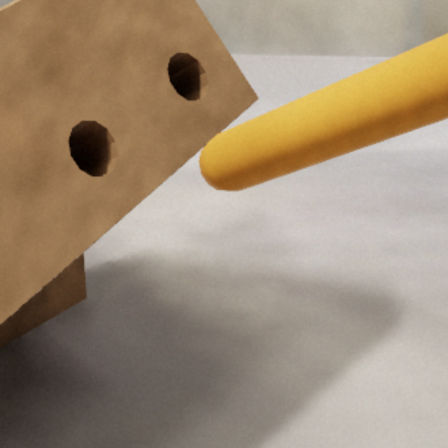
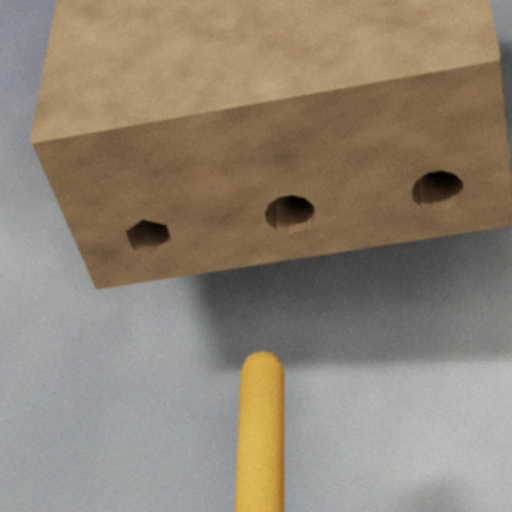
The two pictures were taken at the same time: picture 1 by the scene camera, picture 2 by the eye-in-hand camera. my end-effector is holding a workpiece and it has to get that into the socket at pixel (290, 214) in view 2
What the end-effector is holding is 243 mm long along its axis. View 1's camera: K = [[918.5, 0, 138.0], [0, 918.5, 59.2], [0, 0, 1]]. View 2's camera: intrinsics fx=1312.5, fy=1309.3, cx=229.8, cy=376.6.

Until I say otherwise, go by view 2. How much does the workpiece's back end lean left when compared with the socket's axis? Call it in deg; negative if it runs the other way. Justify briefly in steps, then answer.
Leading end at (262, 362)
20 mm back along its center line: (260, 471)
If it were straight, that would be at (262, 469)
The difference has a component of 1.6 px left
At about 7.16 px/mm, that's 1.6 / 7.16 = 0.2 mm
Its back end leans asin(0.2 / 20) = 1° that way, so its leading end points right
Answer: +1
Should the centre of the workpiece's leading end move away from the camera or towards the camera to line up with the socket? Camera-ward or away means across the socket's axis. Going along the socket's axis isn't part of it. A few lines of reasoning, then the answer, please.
View 2: leading end at (262, 362), socket at (290, 214)
View 1: leading end at (216, 167), socket at (93, 148)
Let g be the gap along the axis, d the offset away from view 2's camera, and s the offset to the right in view 2
s ≈ -4.3 mm
In view 2 it looks 21.9 mm out along the axis: 0.67 g + 0.74 d + 0.01 s = 21.9
In view 1 it looks 8.2 mm across the axis (down is positive): 1.0 d + 0.08 s = 8.2
Solving: g = 23.3 mm, d = 8.5 mm
Answer: Towards
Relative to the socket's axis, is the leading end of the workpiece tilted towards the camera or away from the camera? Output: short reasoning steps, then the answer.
If it were straight, the workpiece would be seen about 48° from end-on
It's seen about 50° from end-on
Its back end leans 50 - 48 = 2° away from the camera, so its leading end points towards the camera
Answer: Towards
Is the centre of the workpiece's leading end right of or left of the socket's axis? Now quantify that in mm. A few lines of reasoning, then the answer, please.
Leading end at (262, 362), socket at (290, 214)
Gap along the axis ≈ 23.3 mm
Pushed straight in, it lands at (263, 254)
Its miss has a component of 27.3 px left
Scale that way ≈ 6.31 px/mm
Offset = 27.3 / 6.31 = 4.3 mm
Answer: Left, 4.3 mm
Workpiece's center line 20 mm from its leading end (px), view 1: (356, 112)
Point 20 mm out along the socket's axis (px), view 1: (189, 96)
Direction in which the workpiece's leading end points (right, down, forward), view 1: [-0.60, 0.34, 0.72]
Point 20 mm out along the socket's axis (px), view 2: (291, 306)
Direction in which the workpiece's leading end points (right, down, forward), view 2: [0.03, -0.77, 0.64]
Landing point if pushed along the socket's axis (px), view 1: (97, 219)
